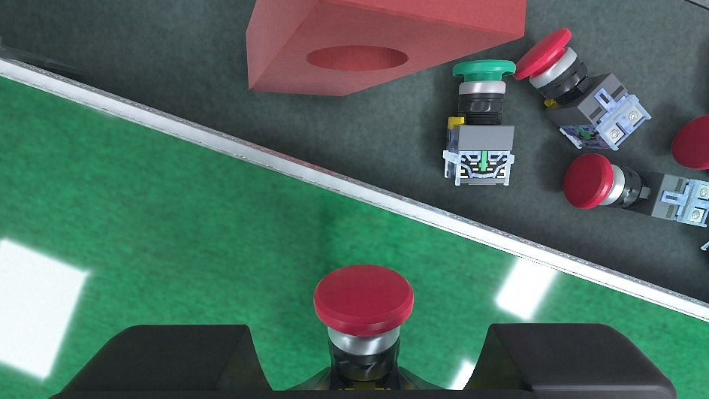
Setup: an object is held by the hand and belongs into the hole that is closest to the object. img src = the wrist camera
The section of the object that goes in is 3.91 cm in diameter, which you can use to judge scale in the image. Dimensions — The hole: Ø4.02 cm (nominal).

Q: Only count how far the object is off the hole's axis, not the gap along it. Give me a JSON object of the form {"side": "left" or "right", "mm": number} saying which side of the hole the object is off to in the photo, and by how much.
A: {"side": "right", "mm": 1.9}
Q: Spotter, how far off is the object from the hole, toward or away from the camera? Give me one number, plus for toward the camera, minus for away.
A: +12.7 mm
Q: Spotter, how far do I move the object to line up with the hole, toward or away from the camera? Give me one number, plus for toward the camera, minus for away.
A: -12.7 mm
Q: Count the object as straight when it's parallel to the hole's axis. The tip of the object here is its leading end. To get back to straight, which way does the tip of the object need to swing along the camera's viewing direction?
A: Away from the camera
